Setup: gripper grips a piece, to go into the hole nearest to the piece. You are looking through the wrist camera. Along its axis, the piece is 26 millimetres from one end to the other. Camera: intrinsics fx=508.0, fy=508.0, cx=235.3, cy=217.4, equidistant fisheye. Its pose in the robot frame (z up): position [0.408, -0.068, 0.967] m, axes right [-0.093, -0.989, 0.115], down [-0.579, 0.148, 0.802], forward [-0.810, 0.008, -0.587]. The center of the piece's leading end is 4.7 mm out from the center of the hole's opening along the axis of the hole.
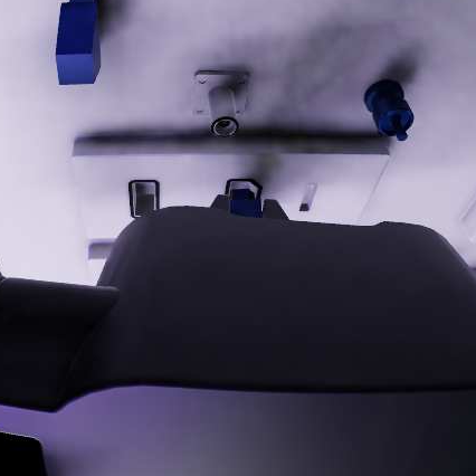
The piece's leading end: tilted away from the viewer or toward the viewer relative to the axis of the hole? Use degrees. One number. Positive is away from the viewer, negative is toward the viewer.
18
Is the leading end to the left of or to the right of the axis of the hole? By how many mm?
0 mm
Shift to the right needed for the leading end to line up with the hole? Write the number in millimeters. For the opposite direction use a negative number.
0
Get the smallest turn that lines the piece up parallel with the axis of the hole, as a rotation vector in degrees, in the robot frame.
[5, -18, 0]
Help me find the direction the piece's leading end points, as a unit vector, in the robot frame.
[-0.31, -0.08, -0.95]
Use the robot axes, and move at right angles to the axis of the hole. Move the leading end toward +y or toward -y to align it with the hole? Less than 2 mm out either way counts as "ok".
ok
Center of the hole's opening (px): (242, 198)
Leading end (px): (244, 207)
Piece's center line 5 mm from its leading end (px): (244, 215)
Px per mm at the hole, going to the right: 2.6
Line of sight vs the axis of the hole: 52°
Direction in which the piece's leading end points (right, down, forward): [0.00, -0.59, 0.81]
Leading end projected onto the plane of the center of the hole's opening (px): (242, 197)
